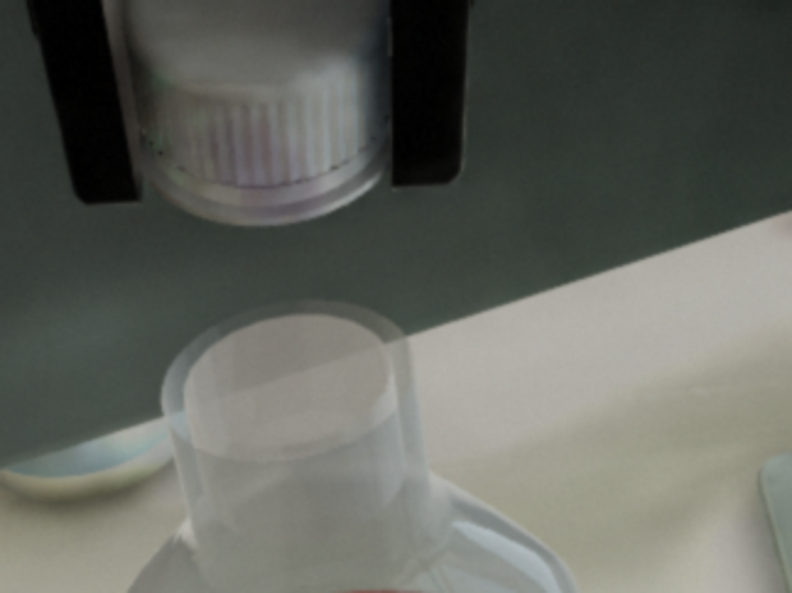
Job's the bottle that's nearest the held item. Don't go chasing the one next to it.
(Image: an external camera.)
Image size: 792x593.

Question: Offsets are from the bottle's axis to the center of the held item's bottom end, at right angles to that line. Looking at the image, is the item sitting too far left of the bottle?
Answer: No
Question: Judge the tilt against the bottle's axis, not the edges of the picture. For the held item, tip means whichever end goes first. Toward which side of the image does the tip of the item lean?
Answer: Left
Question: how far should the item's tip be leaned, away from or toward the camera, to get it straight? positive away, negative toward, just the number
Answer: -13°
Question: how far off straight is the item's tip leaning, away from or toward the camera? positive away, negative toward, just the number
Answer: +13°
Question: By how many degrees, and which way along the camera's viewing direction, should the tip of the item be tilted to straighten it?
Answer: 13° toward the camera
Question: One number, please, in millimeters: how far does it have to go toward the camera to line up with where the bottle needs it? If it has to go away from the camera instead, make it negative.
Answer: +7 mm
